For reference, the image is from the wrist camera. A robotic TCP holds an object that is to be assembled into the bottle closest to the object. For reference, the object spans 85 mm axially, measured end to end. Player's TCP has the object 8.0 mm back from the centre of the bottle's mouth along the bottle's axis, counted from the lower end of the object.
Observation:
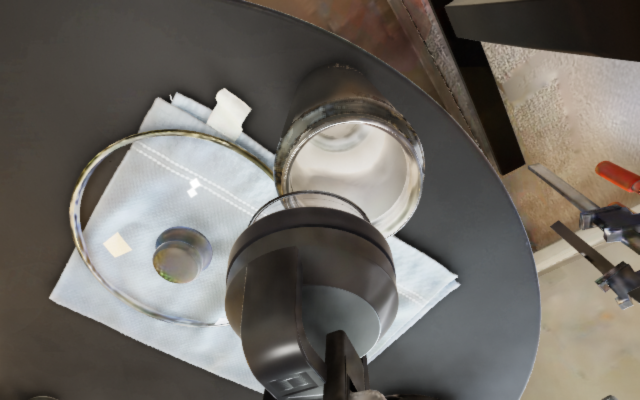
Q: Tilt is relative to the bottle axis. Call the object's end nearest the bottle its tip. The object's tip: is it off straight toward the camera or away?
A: Toward, by 9.0°.
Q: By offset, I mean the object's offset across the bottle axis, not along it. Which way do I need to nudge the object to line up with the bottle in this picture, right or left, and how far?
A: Right, 24.1 mm
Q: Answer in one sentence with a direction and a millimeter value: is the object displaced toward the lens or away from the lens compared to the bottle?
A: It is displaced 25.2 mm away from the lens.
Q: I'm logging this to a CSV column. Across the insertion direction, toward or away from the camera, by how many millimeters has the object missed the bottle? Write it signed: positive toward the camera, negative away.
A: -25.2
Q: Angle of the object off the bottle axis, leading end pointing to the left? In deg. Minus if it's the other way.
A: 1.3
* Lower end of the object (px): (310, 241)
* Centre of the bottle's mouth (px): (352, 188)
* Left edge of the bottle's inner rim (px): (284, 193)
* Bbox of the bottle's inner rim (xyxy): [284, 123, 419, 245]
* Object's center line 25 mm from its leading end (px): (311, 276)
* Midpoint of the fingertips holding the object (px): (317, 356)
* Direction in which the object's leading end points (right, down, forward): [-0.04, -0.57, 0.82]
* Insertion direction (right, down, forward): [-0.01, -0.44, 0.90]
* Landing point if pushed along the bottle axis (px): (310, 233)
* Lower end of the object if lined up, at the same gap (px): (353, 195)
